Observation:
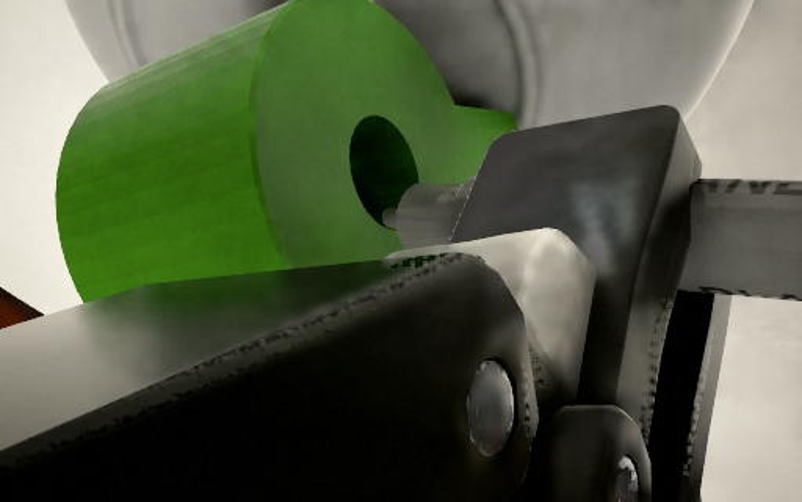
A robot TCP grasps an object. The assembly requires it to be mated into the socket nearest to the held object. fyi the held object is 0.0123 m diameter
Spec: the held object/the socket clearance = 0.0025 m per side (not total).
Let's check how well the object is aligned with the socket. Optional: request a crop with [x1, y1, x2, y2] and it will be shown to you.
[140, 0, 570, 430]
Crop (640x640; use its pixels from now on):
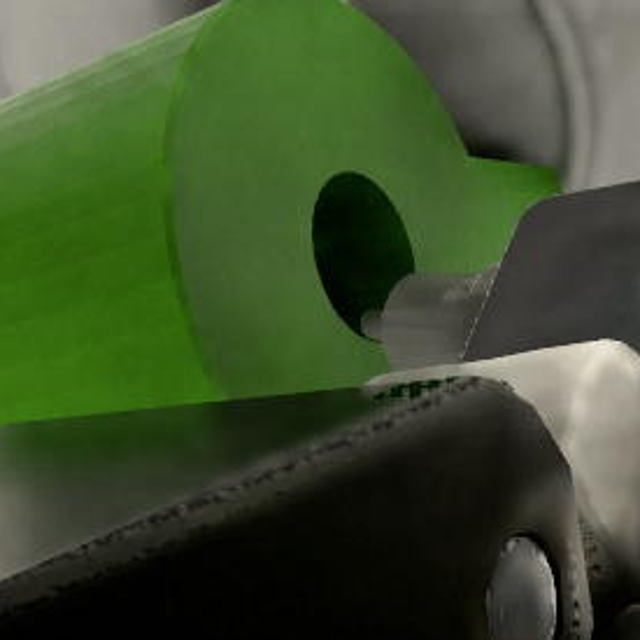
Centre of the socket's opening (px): (366, 256)
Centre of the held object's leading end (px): (364, 324)
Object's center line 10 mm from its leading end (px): (446, 328)
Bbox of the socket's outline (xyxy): [312, 171, 415, 342]
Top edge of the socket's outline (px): (345, 171)
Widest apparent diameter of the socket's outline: 175 px
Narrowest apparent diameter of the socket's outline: 97 px
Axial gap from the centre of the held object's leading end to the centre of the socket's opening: 3 mm
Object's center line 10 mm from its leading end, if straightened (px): (454, 302)
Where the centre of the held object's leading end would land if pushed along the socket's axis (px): (336, 330)
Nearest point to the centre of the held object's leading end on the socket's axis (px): (393, 249)

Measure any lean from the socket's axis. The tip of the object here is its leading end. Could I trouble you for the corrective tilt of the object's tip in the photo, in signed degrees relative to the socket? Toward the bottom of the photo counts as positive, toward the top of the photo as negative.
+11.5°

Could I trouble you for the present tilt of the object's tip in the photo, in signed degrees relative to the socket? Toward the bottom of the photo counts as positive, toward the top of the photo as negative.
-11.5°

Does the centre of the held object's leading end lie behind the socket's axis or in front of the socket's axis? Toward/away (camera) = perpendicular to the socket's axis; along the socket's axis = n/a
In front

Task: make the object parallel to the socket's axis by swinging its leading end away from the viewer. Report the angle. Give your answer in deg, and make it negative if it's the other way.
-10.7

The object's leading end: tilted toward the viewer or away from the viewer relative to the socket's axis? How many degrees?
Away, 10.7°
